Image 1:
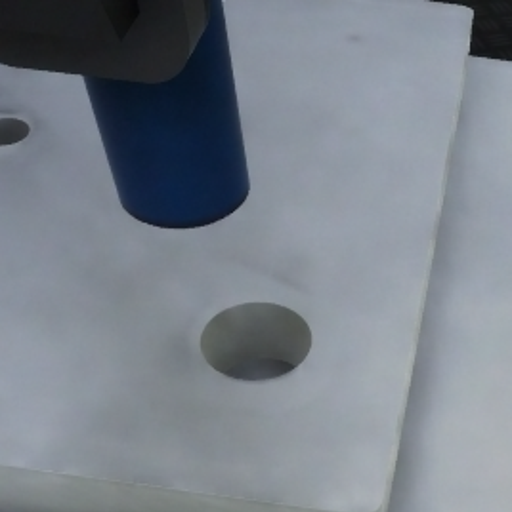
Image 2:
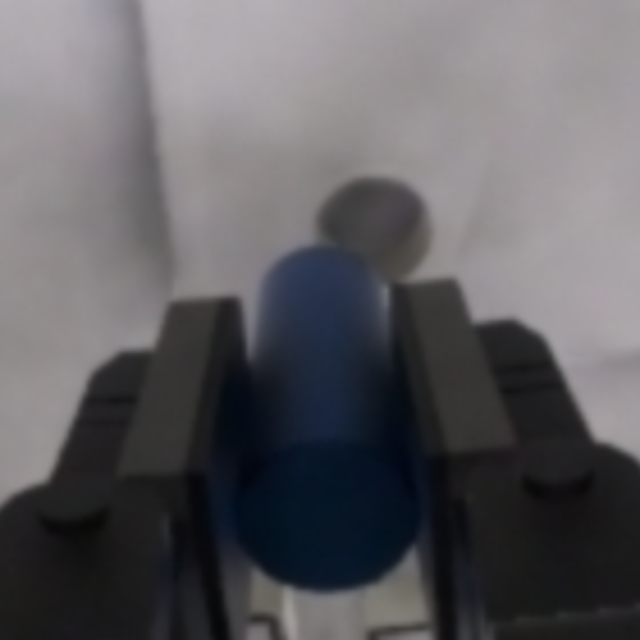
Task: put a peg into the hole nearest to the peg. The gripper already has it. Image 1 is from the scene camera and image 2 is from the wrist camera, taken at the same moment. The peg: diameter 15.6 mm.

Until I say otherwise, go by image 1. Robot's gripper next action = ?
Tilt the peg's back end 2 degrees right, pivoting on its leading end. Move the peg 6.5 mm right and 6.1 mm away from the camera. Then push it straight in.
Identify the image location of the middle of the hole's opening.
[256, 339]
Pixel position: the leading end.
[185, 191]
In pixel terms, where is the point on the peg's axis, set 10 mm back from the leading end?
[169, 116]
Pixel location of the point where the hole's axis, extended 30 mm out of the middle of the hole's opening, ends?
[236, 176]
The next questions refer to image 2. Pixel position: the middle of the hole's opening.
[373, 233]
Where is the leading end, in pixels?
[321, 304]
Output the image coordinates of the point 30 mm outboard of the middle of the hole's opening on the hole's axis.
[388, 318]
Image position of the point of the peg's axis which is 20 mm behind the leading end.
[323, 375]
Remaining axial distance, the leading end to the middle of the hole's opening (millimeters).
32.7 mm
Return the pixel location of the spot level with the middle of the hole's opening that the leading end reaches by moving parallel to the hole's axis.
[317, 213]
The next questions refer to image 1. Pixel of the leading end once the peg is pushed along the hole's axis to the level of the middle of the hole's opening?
[218, 372]
